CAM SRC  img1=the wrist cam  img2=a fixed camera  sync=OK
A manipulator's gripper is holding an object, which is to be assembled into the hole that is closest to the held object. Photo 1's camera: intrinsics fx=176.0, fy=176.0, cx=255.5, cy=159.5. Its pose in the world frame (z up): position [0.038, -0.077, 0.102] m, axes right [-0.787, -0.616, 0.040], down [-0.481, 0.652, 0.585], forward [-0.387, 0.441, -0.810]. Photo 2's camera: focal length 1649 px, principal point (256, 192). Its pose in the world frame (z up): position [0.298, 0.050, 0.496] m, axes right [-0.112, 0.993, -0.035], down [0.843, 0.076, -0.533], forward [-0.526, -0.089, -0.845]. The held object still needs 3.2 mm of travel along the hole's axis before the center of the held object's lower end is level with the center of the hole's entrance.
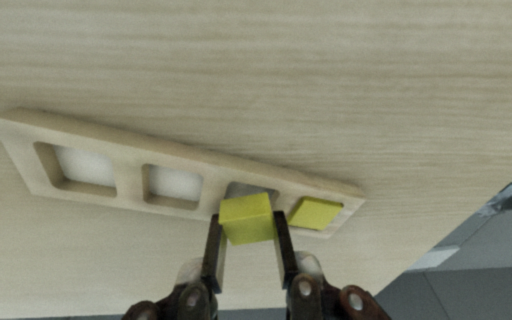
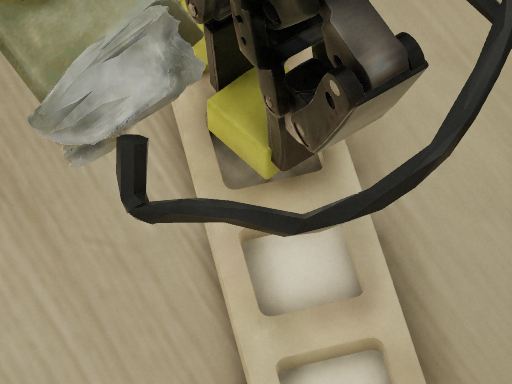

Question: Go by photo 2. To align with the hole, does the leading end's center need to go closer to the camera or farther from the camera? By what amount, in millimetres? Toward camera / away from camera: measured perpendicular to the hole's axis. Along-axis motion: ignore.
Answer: closer, 0.9 mm

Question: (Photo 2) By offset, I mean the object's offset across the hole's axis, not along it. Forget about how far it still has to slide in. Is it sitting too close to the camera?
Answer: No

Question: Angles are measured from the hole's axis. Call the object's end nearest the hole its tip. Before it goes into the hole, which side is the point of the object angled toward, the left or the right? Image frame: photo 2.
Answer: It's angled toward the left.

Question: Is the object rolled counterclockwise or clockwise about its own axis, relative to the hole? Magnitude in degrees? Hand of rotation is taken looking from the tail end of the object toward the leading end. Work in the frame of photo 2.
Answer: counterclockwise, 29°

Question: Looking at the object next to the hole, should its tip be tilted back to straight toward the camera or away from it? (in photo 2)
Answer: Its tip should be tilted back away from the camera.

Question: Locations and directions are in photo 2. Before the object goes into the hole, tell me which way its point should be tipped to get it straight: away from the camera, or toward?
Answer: Away
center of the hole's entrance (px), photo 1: (248, 203)
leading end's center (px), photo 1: (248, 209)
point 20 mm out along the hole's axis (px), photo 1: (248, 229)
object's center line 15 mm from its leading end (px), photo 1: (249, 229)
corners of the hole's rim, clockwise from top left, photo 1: (229, 180), (281, 191), (264, 222), (218, 215)
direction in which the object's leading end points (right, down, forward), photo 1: [-0.06, -0.63, 0.78]
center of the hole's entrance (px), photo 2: (264, 138)
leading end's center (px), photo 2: (268, 131)
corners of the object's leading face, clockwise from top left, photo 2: (206, 129), (270, 82), (331, 133), (266, 182)
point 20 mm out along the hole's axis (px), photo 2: (262, 105)
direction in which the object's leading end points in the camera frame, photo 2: [0.00, 0.57, 0.82]
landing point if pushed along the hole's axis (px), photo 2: (269, 136)
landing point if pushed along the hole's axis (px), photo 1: (248, 205)
